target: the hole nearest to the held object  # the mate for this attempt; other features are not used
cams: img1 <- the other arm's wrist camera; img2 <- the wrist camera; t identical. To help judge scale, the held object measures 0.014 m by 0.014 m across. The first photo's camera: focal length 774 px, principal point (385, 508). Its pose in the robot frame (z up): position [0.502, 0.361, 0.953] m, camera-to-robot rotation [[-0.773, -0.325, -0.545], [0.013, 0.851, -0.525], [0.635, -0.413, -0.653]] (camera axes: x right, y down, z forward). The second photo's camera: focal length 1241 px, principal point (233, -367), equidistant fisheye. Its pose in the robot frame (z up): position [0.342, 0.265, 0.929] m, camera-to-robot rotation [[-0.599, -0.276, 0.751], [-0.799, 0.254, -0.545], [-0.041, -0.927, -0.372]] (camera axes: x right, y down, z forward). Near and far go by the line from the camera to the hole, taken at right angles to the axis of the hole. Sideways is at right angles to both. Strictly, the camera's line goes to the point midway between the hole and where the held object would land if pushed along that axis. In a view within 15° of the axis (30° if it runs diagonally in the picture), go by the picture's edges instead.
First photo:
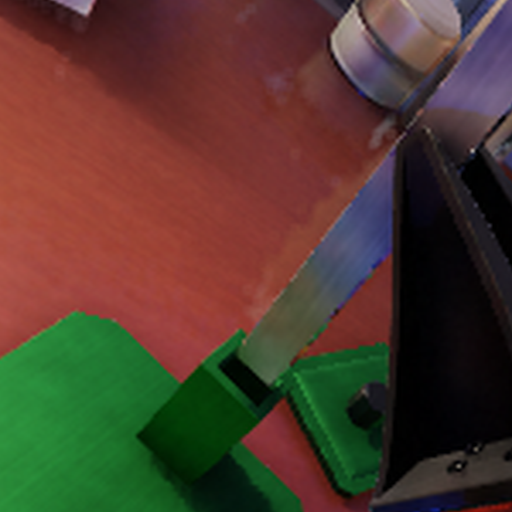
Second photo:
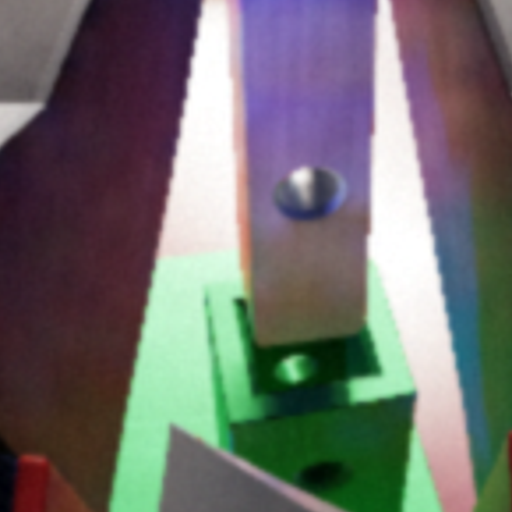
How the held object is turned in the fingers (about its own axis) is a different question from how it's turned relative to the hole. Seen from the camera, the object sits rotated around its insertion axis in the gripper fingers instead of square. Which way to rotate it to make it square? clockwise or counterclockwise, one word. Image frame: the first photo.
clockwise
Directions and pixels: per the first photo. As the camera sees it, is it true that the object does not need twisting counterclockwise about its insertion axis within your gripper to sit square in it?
Yes
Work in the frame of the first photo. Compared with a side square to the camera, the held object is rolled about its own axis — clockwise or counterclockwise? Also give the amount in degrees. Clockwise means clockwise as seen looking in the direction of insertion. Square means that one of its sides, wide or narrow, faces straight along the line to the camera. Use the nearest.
Clockwise, 6°
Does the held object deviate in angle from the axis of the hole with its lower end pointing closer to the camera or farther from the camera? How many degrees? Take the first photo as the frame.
Closer, 1°
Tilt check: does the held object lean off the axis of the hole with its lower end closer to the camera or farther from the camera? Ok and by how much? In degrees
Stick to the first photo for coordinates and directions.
Closer, 1°
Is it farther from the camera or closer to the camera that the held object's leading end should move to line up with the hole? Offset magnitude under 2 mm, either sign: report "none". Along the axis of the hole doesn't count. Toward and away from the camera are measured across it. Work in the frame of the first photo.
none
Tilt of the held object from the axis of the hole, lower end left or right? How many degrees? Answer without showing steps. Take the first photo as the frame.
Right, 4°
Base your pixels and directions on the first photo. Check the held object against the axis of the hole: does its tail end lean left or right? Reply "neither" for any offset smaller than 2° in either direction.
Left
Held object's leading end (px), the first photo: (262, 362)
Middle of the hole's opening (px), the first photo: (250, 373)
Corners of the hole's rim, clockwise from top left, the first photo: (218, 366), (244, 343), (281, 380), (257, 404)
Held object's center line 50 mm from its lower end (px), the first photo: (357, 245)
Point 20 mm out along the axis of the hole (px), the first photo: (287, 337)
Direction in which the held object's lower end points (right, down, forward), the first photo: [-0.59, 0.47, 0.66]
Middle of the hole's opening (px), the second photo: (306, 337)
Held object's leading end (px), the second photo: (301, 307)
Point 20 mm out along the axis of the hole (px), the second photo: (305, 242)
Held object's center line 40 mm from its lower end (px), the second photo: (299, 65)
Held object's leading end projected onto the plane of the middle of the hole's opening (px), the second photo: (301, 338)
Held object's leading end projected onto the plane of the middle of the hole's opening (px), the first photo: (249, 374)
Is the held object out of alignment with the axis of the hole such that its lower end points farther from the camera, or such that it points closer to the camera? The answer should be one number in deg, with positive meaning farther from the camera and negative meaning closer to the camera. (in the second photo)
-4
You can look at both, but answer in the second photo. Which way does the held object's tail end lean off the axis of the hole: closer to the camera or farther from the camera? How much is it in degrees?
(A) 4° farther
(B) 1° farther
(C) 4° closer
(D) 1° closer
A
